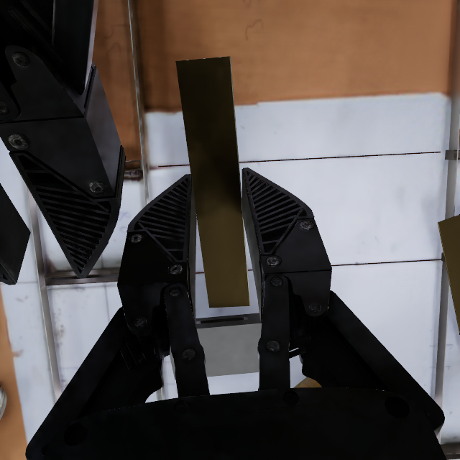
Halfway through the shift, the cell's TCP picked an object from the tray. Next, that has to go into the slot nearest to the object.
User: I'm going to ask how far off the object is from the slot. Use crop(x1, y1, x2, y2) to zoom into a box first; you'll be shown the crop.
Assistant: crop(120, 150, 310, 340)
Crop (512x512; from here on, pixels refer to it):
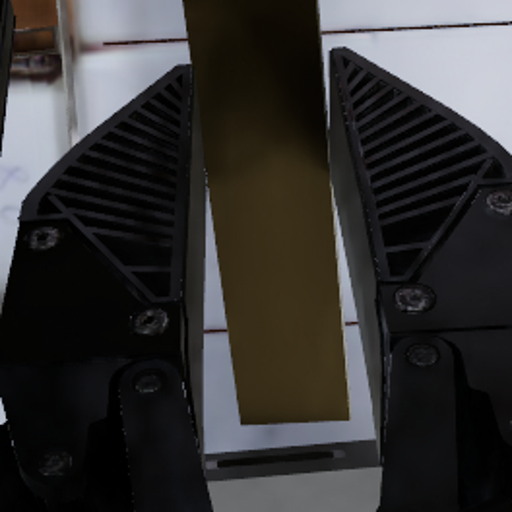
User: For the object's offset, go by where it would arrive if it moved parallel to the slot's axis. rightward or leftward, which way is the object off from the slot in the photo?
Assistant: rightward
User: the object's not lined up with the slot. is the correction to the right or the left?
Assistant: to the left
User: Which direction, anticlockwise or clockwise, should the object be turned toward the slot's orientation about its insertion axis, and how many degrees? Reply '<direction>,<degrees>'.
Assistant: anticlockwise,5
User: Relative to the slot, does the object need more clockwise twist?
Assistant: No.
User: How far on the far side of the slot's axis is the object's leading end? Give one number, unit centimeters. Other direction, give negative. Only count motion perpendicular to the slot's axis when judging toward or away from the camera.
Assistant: 0.58
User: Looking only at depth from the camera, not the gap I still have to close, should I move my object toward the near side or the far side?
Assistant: Toward the near side.
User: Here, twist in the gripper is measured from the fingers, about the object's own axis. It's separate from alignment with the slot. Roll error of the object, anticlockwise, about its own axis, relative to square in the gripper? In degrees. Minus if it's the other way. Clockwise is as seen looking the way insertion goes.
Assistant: -5
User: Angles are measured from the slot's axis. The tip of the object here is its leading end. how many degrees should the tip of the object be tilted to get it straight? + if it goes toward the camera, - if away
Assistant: -8°
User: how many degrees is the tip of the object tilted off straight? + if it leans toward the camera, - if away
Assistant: +8°
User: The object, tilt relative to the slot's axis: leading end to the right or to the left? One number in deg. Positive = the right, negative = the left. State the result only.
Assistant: 1
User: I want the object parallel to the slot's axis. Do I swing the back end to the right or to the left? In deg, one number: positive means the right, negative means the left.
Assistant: 1
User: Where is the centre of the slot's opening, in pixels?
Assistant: [275, 459]
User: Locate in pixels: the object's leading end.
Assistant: [296, 422]
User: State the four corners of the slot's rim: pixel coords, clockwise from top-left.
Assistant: [217, 460], [333, 450], [334, 457], [217, 467]
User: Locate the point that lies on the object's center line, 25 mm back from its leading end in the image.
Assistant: [285, 323]
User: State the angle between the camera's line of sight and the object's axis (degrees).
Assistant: 52 deg
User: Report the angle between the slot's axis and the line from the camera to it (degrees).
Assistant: 43 deg
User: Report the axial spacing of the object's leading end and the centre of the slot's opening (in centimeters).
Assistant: 0.44 cm
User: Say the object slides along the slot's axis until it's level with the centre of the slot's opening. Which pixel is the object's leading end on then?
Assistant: [297, 436]
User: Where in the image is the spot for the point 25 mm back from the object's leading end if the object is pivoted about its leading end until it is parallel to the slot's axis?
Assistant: [289, 333]
